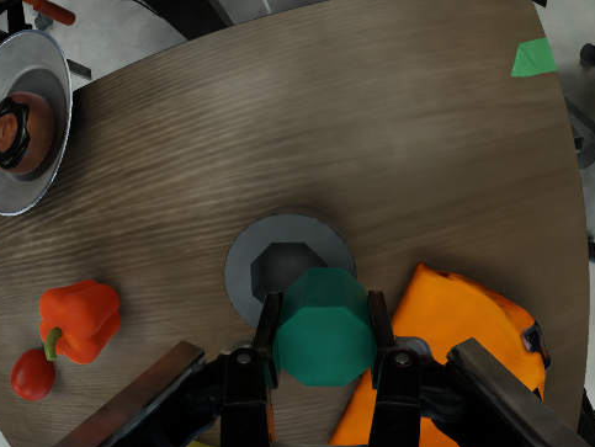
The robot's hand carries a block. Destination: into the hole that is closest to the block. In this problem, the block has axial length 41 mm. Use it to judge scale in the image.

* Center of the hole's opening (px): (289, 280)
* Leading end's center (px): (326, 303)
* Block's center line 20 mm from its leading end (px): (325, 323)
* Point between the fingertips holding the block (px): (325, 309)
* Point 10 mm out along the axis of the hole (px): (287, 286)
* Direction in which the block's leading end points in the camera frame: [0.04, -0.16, 0.99]
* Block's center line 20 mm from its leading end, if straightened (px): (327, 320)
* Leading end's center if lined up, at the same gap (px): (288, 283)

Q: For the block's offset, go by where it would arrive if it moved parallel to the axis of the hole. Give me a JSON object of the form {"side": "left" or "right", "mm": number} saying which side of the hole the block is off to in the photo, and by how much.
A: {"side": "right", "mm": 19}

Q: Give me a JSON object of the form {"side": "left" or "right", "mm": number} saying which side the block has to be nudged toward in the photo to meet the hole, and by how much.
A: {"side": "left", "mm": 19}

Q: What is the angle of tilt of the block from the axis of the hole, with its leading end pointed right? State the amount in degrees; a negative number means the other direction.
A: 1

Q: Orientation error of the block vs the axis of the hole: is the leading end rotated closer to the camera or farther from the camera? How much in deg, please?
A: 5 degrees closer

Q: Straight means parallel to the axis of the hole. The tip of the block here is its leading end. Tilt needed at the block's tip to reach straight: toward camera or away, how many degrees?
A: Away, 5°

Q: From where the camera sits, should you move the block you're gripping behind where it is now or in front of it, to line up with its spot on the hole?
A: In front

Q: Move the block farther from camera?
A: No
